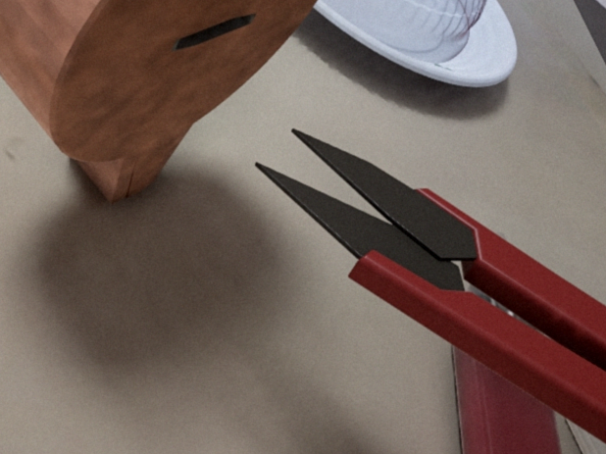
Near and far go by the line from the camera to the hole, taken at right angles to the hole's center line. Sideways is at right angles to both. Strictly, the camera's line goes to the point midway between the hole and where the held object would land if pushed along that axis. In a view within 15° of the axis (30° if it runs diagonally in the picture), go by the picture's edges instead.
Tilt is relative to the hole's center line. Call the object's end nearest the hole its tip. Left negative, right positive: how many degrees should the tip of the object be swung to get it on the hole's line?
13.7°

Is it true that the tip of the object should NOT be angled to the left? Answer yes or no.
yes

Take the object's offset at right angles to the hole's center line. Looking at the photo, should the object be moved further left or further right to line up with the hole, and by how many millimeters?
Further right, 6.2 mm

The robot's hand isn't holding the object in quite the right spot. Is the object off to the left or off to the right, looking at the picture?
It's off to the left.
